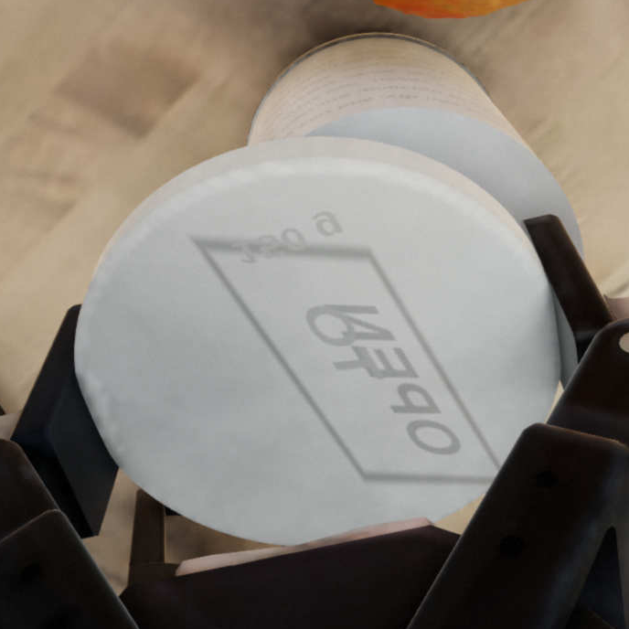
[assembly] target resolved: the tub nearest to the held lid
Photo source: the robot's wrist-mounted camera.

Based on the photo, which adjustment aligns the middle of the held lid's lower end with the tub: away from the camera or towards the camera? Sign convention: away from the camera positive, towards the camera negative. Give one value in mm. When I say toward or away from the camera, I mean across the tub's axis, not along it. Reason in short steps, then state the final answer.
Leading end at (322, 346), tub at (403, 286)
Gap along the axis ≈ 24.6 mm
Pushed straight on, it lands at (323, 285)
Its miss has a component of 8.6 px towards the camera
Scale that way ≈ 4.59 px/mm
Offset = 8.6 / 4.59 = 1.9 mm
So: 1.9
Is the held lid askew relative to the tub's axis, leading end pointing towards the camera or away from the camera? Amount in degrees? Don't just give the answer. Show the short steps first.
Leading end at (322, 346)
10 mm back along its center line: (322, 385)
If it were straight, that would be at (322, 377)
The difference has a component of 8.2 px away from the camera
At about 5.48 px/mm, that's 8.2 / 5.48 = 1.5 mm
Its rear end leans asin(1.5 / 10) = 9° that way, so its leading end points towards the camera
So: 9° towards
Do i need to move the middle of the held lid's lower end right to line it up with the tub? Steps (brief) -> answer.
Leading end at (322, 346), tub at (403, 286)
Gap along the axis ≈ 24.6 mm
Pushed straight on, it lands at (323, 285)
Its miss has a component of 79.8 px left
Scale that way ≈ 5.03 px/mm
Offset = 79.8 / 5.03 = 15.9 mm
So: yes
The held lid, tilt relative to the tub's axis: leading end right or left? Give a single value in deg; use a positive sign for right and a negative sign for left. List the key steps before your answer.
Leading end at (322, 346)
10 mm back along its center line: (322, 385)
If it were straight, that would be at (322, 377)
The difference has a component of 1.0 px left
At about 6.24 px/mm, that's 1.0 / 6.24 = 0.2 mm
Its rear end leans asin(0.2 / 10) = 1° that way, so its leading end points right
So: 1
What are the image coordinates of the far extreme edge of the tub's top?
(415, 444)
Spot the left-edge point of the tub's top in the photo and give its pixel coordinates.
(217, 304)
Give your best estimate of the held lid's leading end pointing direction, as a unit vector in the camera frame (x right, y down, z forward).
[-0.06, -0.44, 0.90]
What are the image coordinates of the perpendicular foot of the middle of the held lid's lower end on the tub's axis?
(415, 347)
